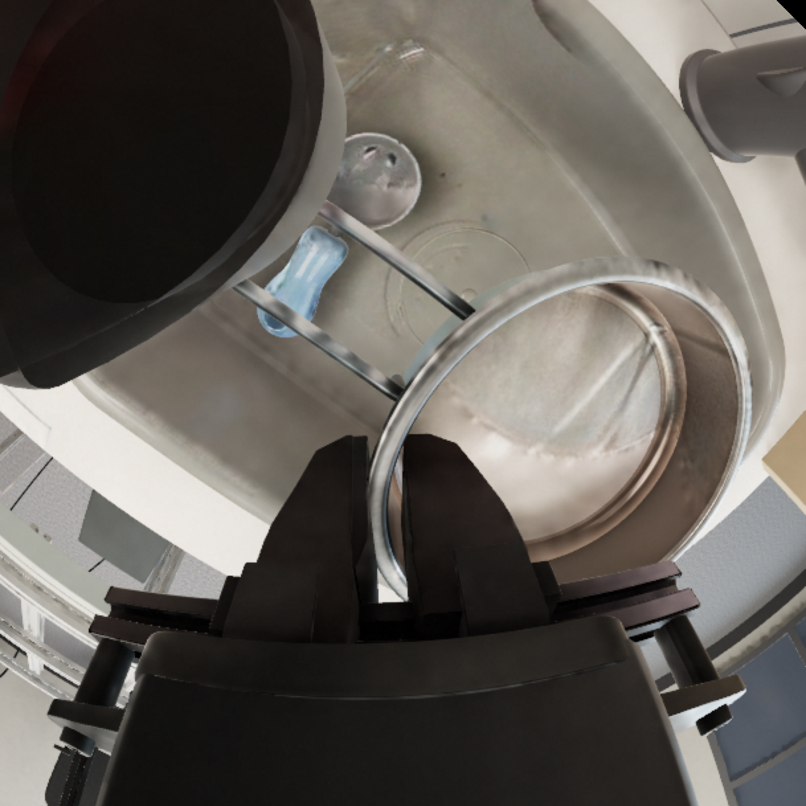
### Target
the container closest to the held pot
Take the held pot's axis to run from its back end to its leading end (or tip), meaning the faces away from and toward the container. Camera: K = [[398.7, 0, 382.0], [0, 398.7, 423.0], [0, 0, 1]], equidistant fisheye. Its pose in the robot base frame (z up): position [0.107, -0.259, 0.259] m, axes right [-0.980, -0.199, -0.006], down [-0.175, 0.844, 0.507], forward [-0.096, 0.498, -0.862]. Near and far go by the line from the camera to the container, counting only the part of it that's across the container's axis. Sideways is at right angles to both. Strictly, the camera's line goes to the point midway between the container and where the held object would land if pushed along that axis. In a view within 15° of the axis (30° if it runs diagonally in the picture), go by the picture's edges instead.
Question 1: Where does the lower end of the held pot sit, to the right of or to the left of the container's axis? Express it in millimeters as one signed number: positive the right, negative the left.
+0.2
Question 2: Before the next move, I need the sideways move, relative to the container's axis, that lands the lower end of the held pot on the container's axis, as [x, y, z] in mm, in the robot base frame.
[20.1, -16.2, 0.0]
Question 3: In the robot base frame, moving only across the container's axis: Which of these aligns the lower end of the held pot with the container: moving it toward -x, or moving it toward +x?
+x
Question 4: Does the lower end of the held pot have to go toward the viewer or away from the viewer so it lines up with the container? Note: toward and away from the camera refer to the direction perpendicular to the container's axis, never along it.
Toward
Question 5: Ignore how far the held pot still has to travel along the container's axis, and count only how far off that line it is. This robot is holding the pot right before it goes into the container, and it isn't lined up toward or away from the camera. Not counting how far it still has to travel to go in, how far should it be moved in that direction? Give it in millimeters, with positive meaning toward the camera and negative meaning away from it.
+25.8 mm
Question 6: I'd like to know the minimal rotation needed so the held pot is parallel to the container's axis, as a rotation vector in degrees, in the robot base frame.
[-3, 2, 0]
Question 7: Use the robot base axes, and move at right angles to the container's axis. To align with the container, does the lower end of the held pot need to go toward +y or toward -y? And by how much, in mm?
-y, 16.2 mm
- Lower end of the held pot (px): (548, 434)
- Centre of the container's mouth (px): (493, 352)
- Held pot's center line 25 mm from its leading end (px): (590, 489)
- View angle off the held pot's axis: 39°
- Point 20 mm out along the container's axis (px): (516, 386)
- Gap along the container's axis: 7.8 mm
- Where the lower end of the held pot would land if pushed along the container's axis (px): (539, 420)
